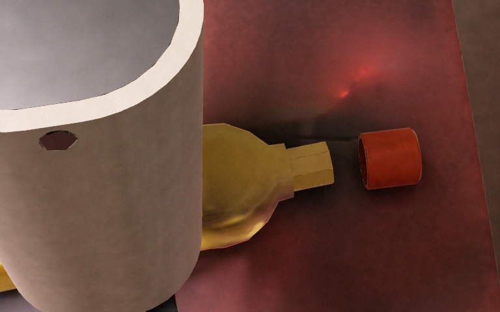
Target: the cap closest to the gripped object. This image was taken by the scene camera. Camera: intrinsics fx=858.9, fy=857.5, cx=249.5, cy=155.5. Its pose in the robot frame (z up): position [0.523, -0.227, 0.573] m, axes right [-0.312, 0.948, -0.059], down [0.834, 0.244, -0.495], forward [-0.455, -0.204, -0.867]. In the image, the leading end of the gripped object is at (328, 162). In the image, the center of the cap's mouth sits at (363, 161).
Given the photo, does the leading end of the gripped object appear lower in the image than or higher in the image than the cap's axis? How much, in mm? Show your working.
Leading end at (328, 162), cap at (363, 161)
Gap along the axis ≈ 12.3 mm
Pushed straight in, it lands at (363, 158)
Its miss has a component of 3.4 px toward the top of the picture
Scale that way ≈ 2.8 px/mm
Offset = 3.4 / 2.8 = 1.2 mm
Final answer: Higher, 1.2 mm

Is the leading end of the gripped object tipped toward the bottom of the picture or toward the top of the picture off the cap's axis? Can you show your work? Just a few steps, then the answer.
Leading end at (328, 162)
30 mm back along its center line: (246, 179)
If it were straight, that would be at (245, 172)
The difference has a component of 6.6 px toward the bottom of the picture
At about 2.82 px/mm, that's 6.6 / 2.82 = 2.3 mm
Its rear end leans asin(2.3 / 30) = 4° that way, so its leading end points toward the top of the picture
Final answer: Up

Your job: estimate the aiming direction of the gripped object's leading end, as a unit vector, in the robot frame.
[-0.49, 0.87, -0.01]

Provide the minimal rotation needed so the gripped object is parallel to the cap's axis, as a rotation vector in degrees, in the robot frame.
[0, 0, -5]

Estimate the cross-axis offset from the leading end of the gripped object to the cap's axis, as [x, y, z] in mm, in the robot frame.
[0.1, 0.1, -2.2]

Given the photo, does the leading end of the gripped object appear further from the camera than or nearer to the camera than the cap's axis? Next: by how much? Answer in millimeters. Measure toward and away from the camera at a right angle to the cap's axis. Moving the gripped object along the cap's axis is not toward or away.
Can't tell exactly from this view: somewhere between 11.0 mm nearer and 1.0 mm further. A closer look or another angle would help.

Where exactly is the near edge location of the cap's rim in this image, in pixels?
(366, 161)

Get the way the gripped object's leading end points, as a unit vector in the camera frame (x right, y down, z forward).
[0.98, -0.20, 0.05]

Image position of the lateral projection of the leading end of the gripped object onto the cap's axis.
(328, 165)
